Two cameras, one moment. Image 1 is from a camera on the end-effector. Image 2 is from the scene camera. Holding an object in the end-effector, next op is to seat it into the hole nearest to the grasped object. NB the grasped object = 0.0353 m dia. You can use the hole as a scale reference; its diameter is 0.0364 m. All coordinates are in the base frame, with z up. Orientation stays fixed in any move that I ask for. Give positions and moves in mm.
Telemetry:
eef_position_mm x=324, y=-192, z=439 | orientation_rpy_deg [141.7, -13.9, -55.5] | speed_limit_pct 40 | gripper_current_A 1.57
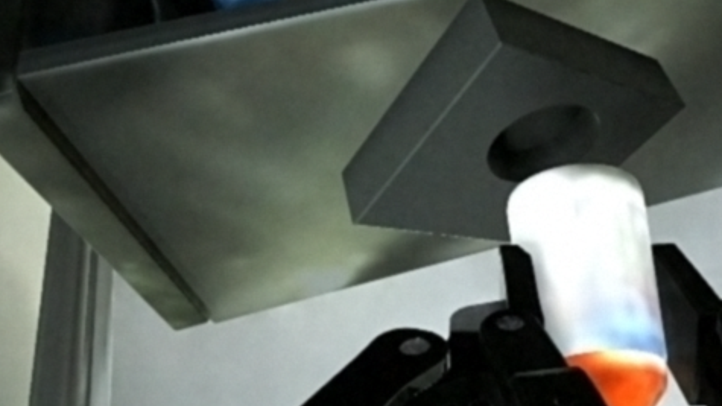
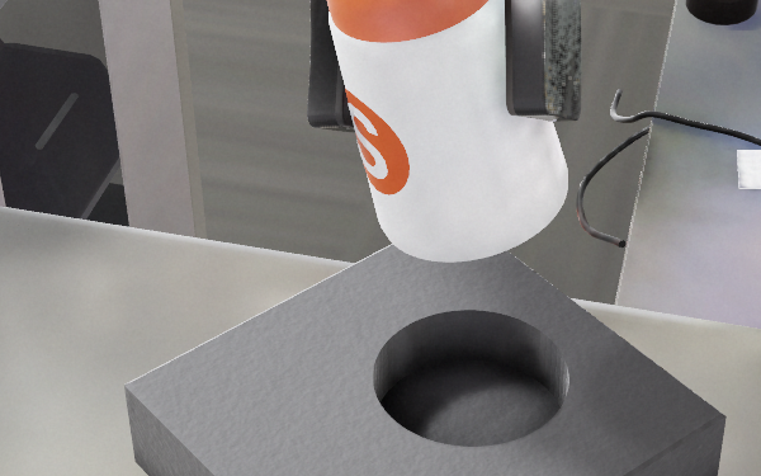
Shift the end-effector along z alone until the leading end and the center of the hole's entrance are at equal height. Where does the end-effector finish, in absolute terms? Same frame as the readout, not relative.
x=324, y=-192, z=410

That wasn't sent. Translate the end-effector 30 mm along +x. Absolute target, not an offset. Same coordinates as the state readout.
x=354, y=-192, z=439
